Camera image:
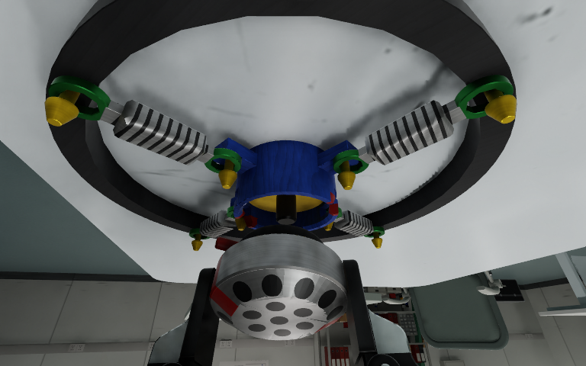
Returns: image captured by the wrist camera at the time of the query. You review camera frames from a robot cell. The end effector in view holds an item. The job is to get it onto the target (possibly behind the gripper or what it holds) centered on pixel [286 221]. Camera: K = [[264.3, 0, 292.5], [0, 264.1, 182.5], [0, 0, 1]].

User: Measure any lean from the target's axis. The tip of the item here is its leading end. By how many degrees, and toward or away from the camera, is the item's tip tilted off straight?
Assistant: 21 degrees, away from the camera.

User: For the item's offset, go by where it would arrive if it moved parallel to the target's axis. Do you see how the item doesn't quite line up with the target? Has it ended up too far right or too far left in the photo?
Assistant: It's ended up too far left.

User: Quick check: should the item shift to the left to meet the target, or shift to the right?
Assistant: It should shift to the right.
